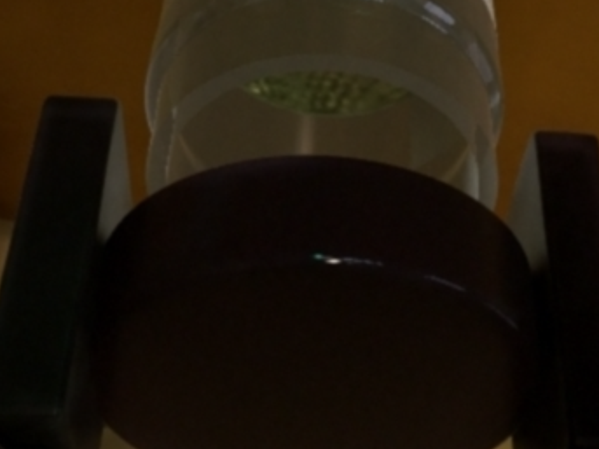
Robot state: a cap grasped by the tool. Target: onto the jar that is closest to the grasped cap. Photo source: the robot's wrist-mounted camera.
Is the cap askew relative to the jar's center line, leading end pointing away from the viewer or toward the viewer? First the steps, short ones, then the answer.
If it were straight, the cap would be seen about 50° from end-on
It's seen about 55° from end-on
Its back end leans 55 - 50 = 5° away from the viewer, so its leading end points toward the viewer
Answer: Toward

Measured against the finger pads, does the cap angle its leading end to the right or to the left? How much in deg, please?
0 deg

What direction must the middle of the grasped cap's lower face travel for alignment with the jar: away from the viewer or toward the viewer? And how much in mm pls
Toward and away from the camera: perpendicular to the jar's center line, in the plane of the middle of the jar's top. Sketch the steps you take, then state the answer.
Leading end at (318, 295), jar at (324, 192)
Gap along the axis ≈ 13.3 mm
Pushed straight on, it lands at (321, 203)
Its miss has a component of 11.2 px away from the viewer
Scale that way ≈ 6.33 px/mm
Offset = 11.2 / 6.33 = 1.8 mm
Answer: 1.8 mm toward
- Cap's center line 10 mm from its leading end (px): (315, 379)
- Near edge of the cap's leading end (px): (323, 152)
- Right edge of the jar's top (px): (498, 198)
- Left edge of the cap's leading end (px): (100, 289)
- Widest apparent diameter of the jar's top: 352 px
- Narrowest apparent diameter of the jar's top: 245 px
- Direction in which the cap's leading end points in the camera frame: [-0.03, -0.78, 0.62]
